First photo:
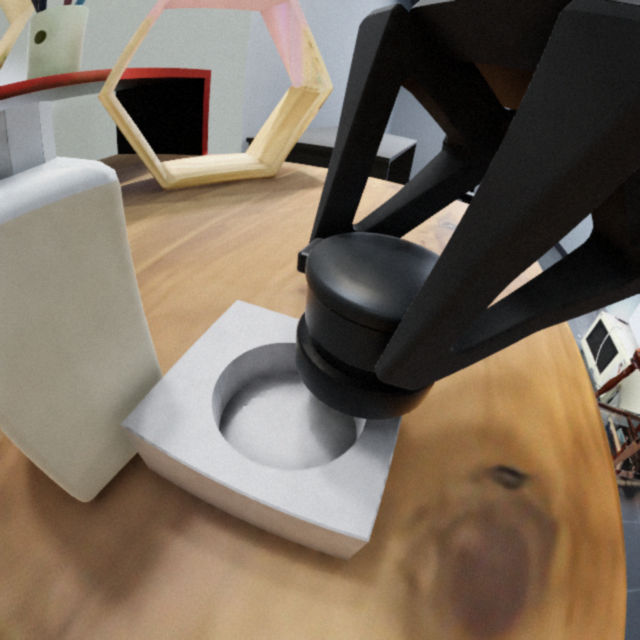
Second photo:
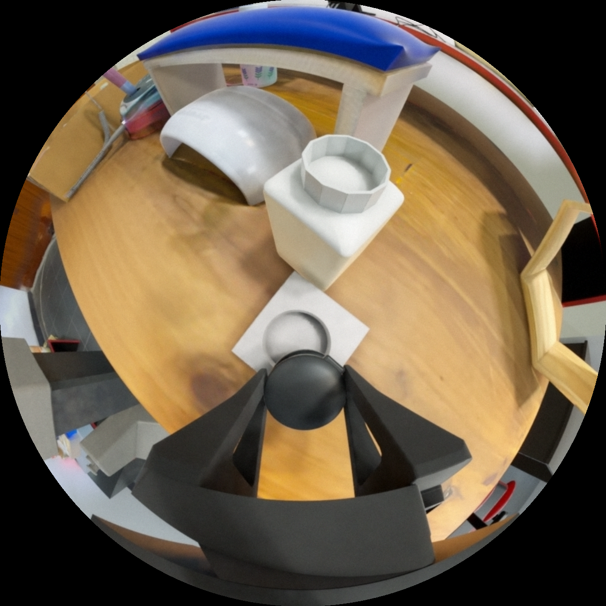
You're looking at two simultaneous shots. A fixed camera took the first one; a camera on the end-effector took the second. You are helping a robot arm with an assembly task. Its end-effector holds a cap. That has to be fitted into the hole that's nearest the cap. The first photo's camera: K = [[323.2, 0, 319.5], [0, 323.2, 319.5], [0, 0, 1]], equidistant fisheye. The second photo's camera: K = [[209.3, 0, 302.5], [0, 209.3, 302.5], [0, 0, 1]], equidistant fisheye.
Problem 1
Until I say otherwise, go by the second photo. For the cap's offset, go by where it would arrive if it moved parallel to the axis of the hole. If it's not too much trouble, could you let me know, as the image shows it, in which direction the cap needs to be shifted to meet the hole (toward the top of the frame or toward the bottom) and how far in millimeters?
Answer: Toward the top of the frame, 25.2 mm
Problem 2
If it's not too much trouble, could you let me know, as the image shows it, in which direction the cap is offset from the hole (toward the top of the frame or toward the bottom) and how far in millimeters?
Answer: Toward the bottom of the frame, 25.2 mm
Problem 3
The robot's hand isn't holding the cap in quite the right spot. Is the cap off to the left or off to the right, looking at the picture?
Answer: It's off to the right.
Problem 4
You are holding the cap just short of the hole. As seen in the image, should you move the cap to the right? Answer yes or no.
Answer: No
